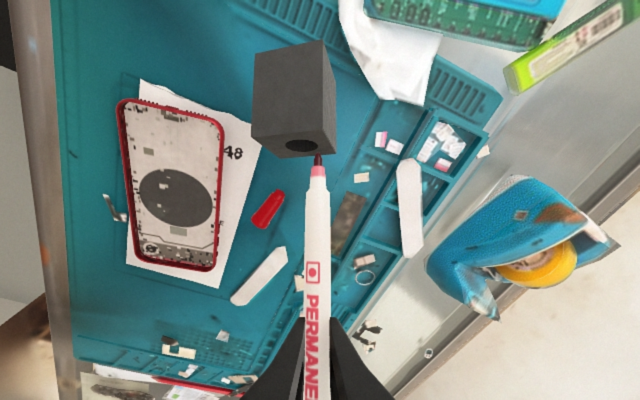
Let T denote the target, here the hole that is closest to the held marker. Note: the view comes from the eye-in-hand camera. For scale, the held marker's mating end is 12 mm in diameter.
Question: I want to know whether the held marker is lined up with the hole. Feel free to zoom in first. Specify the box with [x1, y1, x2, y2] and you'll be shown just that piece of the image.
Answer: [260, 110, 360, 210]
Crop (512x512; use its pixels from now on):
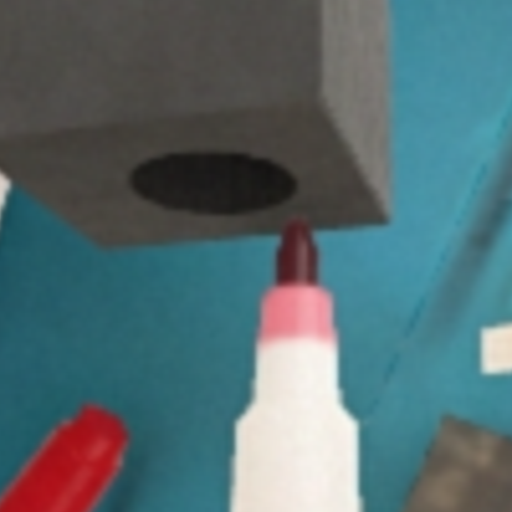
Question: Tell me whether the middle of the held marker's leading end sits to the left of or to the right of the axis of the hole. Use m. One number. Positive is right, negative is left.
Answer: 0.008
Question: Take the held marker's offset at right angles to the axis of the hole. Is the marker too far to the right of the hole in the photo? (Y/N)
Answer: Y
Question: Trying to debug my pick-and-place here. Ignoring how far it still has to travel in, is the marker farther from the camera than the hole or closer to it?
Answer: Farther
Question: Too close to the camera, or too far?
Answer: Too far.
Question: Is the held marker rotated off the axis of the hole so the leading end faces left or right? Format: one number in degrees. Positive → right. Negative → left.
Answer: 0
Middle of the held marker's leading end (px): (297, 217)
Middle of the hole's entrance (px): (213, 185)
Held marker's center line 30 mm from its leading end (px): (295, 511)
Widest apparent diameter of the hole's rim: 169 px
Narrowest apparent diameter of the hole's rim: 64 px
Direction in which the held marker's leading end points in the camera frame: [0.00, -0.98, 0.22]
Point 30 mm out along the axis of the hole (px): (208, 497)
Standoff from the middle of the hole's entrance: 0.001 m
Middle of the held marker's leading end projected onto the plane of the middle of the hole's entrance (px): (297, 209)
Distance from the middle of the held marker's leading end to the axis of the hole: 0.010 m
